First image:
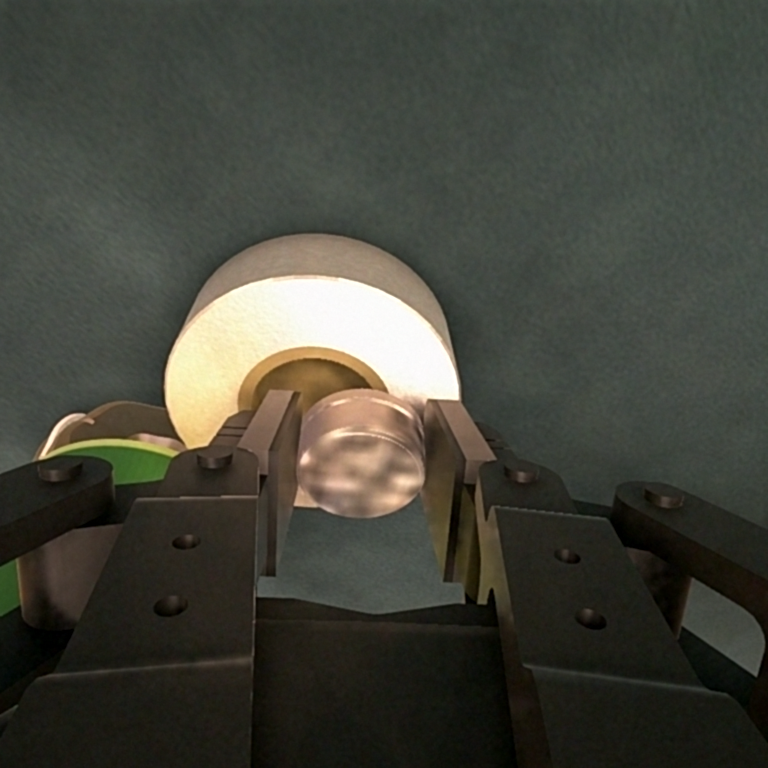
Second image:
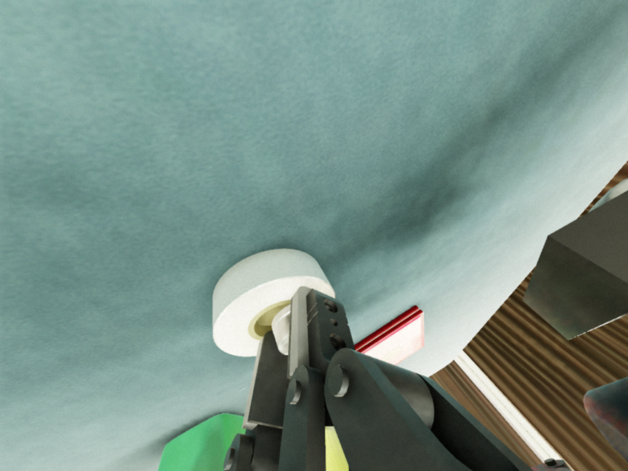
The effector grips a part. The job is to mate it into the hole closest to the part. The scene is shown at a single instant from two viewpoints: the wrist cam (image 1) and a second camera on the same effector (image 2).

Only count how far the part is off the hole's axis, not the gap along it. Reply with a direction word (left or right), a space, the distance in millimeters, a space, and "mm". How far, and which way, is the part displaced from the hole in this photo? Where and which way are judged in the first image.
right 10.8 mm
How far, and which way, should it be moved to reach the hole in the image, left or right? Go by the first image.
10.8 mm left
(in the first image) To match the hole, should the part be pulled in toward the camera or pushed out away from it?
Pulled in
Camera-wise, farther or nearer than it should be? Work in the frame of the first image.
Farther
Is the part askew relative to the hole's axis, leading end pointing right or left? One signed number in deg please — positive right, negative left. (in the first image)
0.4
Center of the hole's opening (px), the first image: (315, 410)
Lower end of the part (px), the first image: (361, 437)
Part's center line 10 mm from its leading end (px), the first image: (361, 469)
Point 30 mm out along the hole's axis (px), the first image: (304, 512)
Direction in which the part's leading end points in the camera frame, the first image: [-0.02, -0.60, 0.80]
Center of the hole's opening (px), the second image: (281, 321)
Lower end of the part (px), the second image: (298, 316)
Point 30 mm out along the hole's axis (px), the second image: (298, 381)
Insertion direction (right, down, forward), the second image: [-0.37, -0.56, 0.74]
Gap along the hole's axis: 5.2 mm
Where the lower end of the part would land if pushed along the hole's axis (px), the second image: (295, 308)
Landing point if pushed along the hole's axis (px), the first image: (361, 422)
